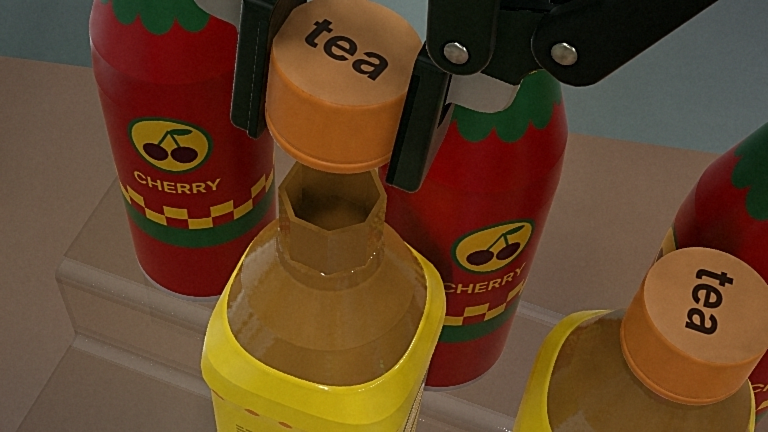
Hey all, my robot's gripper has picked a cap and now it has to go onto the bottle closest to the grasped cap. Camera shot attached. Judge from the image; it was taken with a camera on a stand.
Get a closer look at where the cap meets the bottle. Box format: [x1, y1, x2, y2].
[110, 0, 500, 390]
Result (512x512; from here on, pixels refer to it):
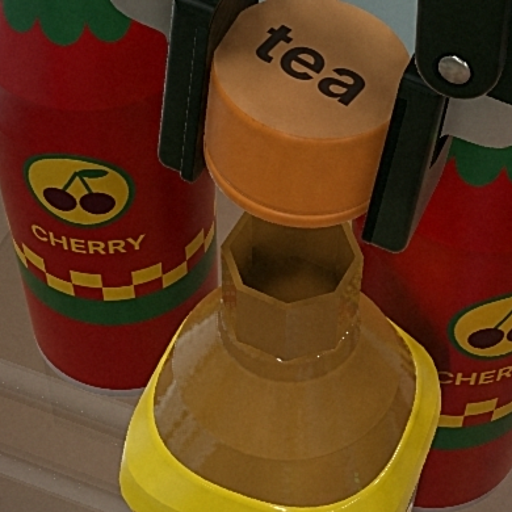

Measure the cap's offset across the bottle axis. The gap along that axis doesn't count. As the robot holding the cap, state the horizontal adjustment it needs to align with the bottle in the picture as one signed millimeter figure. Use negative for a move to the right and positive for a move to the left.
+0.6 mm

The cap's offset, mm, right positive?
0.6 mm

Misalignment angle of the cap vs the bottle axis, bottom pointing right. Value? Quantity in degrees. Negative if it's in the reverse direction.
-4

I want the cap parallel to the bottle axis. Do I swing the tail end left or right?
Left

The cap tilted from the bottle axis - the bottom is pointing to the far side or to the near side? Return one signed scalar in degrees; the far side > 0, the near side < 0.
-1

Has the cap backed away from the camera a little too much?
No

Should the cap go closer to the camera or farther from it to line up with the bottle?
Farther
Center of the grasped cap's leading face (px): (300, 156)
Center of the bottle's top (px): (292, 251)
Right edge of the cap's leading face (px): (395, 165)
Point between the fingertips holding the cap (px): (299, 171)
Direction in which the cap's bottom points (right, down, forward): [-0.14, 0.59, 0.79]
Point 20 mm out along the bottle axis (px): (295, 180)
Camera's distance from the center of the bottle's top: 24.8 cm
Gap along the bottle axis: 30.5 mm
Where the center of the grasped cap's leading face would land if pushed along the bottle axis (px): (295, 268)
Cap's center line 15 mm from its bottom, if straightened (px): (302, 91)
